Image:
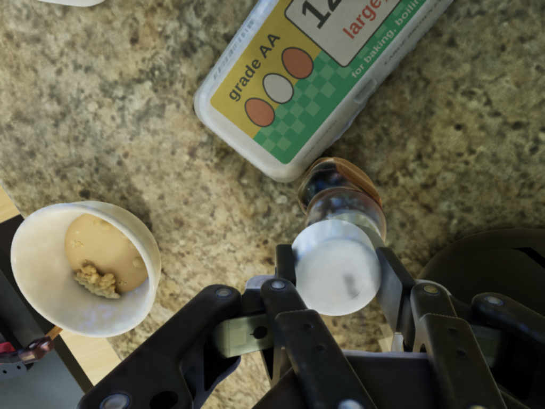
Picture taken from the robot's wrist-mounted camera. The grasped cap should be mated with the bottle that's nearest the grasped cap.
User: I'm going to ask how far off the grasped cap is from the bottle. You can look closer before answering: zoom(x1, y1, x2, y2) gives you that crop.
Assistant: zoom(200, 130, 420, 350)
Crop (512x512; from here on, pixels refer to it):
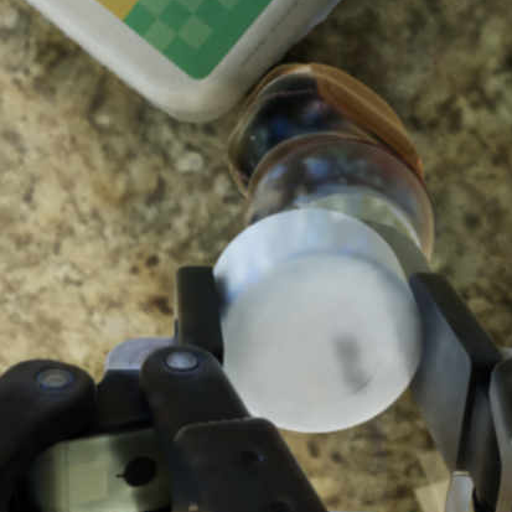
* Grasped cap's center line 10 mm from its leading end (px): [312, 323]
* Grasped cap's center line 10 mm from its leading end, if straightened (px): [308, 323]
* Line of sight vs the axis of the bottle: 28°
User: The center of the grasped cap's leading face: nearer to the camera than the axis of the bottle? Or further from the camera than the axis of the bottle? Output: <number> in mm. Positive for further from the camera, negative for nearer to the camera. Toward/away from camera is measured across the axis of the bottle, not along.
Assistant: -8
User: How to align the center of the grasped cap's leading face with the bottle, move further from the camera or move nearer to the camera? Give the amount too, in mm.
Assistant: 8 mm further
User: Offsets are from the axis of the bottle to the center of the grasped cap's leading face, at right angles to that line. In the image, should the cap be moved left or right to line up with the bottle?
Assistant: Right
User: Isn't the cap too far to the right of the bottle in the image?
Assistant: No
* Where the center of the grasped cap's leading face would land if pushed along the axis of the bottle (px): [301, 267]
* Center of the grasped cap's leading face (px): [305, 300]
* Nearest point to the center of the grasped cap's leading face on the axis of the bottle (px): [361, 326]
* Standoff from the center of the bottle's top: 16 mm
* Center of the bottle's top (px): [352, 291]
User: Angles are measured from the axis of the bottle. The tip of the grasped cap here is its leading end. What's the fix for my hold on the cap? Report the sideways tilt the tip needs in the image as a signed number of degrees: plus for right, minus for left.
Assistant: 4°
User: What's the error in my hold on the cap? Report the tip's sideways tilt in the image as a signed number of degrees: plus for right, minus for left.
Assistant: -4°
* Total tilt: 4°
